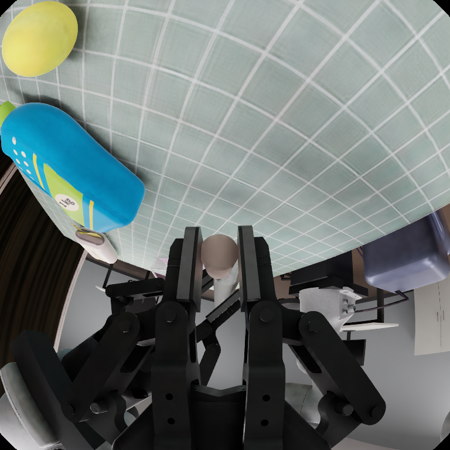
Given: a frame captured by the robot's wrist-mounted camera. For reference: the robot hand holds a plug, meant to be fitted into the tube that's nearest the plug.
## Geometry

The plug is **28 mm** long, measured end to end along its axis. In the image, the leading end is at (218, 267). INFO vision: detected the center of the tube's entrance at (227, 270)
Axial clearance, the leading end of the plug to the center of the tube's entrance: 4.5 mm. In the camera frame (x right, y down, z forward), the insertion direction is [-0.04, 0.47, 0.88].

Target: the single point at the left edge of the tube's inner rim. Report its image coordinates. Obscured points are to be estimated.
(214, 269)
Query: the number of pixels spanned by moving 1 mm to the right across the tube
1.6
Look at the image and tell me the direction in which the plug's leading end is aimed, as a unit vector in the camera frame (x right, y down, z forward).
[-0.05, 0.47, 0.88]
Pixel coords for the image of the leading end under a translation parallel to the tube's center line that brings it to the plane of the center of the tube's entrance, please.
(218, 269)
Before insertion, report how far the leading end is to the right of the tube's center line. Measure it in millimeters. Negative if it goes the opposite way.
-6
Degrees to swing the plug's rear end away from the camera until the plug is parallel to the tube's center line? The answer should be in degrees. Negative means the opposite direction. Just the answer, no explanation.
0
